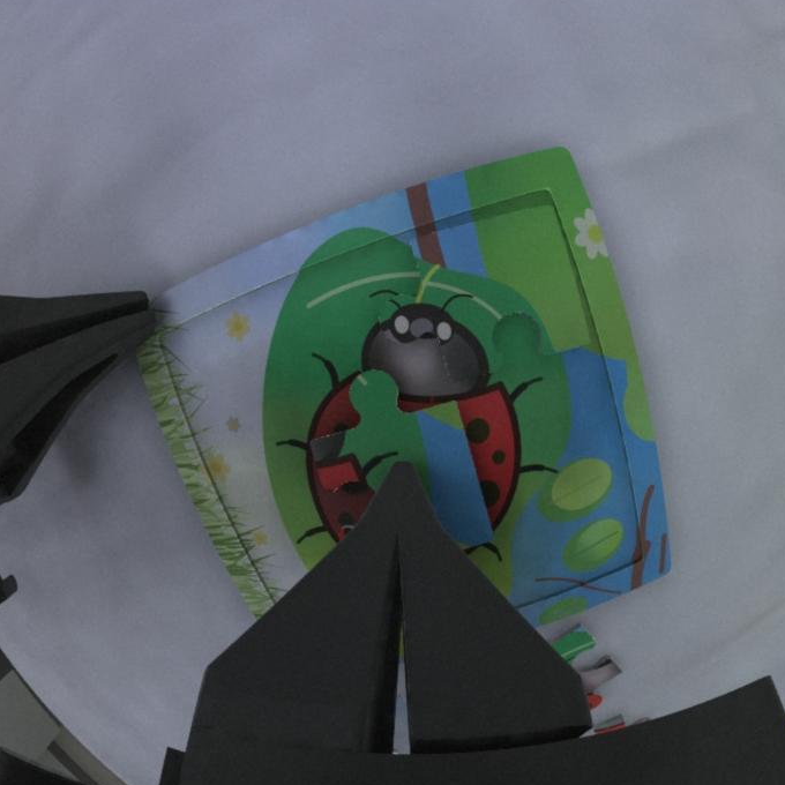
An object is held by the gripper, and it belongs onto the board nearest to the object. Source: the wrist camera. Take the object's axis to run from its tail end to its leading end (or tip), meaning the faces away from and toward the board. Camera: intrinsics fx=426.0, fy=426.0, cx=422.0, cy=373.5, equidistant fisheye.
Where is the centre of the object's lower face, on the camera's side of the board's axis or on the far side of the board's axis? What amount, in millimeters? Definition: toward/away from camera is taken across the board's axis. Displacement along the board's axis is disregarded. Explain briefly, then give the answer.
Leading end at (402, 491), board at (409, 462)
Gap along the axis ≈ 7.7 mm
Pushed straight on, it lands at (404, 481)
Its miss has a component of 19.3 px away from the camera
Scale that way ≈ 3.18 px/mm
Offset = 19.3 / 3.18 = 6.1 mm
So: 6.1 mm to the far side

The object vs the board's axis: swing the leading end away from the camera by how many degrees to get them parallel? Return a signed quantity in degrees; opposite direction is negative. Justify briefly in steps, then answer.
If it were straight, the object would be seen about 23° from end-on
It's seen about 12° from end-on
Its tail end leans 23 - 12 = 11° towards the camera, so its leading end points away from the camera
So: -11

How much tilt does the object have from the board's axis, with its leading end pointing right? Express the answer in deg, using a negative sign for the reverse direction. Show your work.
Leading end at (402, 491)
10 mm back along its center line: (401, 499)
If it were straight, that would be at (400, 506)
The difference has a component of 0.0 px left
At about 3.94 px/mm, that's 0.0 / 3.94 = 0.0 mm
Its tail end leans asin(0.0 / 10) = 0° that way
So: 0
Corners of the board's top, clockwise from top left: (158, 334), (547, 188), (642, 557), (307, 653)
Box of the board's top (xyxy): [158, 188, 642, 653]
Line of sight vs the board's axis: 19 degrees
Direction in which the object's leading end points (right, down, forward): [-0.02, 0.07, 1.00]
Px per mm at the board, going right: 3.5
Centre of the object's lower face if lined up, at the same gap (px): (408, 472)
